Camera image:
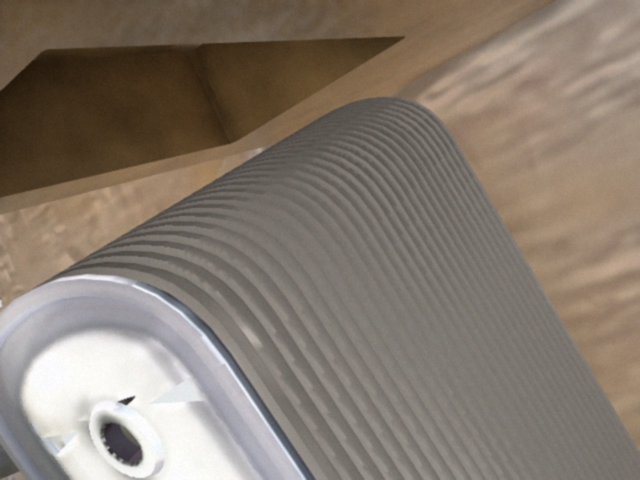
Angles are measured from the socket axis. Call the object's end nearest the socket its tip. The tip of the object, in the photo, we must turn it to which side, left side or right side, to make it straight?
right
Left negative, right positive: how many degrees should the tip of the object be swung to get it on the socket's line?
8°
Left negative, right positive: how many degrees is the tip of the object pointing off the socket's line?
-8°
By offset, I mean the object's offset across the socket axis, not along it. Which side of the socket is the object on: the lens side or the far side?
the lens side
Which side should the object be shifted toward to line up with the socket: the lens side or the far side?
the far side
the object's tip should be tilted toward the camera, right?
no
